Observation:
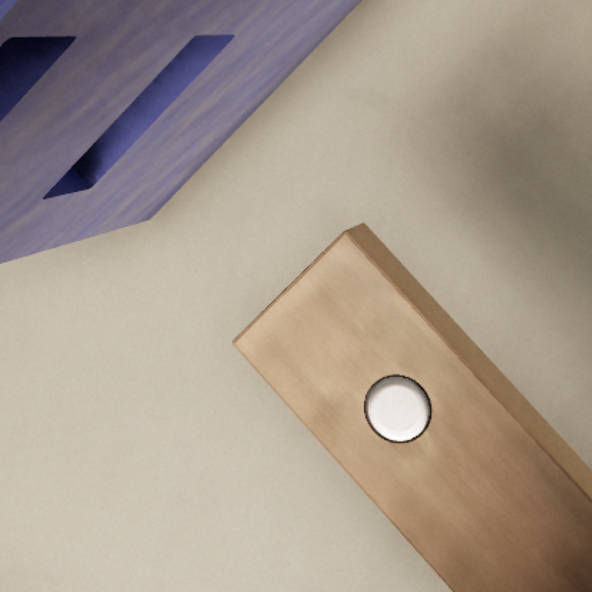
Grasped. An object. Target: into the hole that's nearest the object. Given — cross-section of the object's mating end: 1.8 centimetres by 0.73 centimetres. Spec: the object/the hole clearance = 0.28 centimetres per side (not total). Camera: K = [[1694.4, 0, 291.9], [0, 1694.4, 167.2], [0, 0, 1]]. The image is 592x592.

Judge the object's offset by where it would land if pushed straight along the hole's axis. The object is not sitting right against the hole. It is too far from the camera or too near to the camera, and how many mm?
Too far from the camera, by 8 mm.
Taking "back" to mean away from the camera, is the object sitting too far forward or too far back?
too far back
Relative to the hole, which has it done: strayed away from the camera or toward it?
away
